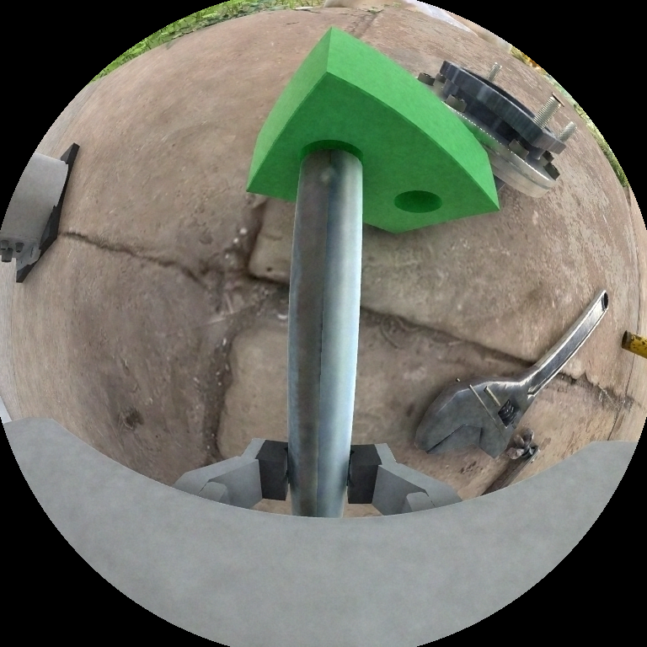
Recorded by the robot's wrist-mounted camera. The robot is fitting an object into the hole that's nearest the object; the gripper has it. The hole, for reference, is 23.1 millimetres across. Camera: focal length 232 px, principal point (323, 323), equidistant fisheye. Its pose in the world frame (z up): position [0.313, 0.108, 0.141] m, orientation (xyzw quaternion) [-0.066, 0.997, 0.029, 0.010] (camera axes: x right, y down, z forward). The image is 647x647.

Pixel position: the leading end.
(331, 166)

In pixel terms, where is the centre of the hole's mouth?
(331, 160)

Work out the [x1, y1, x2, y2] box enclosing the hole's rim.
[297, 139, 365, 177]

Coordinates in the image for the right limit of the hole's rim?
(365, 163)

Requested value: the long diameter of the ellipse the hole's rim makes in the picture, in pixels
68 px

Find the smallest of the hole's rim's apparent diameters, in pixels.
37 px

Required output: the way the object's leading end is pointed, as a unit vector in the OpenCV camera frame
[0.04, -1.00, -0.05]

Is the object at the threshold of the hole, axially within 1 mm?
yes

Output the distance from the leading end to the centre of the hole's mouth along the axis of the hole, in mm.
0.7 mm

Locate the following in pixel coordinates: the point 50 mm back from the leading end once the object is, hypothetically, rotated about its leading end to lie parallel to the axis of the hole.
(323, 306)

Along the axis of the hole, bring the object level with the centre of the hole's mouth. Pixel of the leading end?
(331, 164)

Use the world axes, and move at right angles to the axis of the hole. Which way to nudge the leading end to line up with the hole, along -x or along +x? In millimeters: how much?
0.0 mm

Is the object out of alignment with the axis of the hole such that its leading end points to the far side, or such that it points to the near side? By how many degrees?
far side, 0.6°

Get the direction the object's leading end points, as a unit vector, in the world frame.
[0.09, -1.00, -0.01]

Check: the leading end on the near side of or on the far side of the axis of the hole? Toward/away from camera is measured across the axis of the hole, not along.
far side

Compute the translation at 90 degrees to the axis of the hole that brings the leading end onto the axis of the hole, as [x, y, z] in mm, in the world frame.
[0.0, 0.0, 2.7]

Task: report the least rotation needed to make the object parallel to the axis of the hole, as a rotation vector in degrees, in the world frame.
[-1, 0, -1]
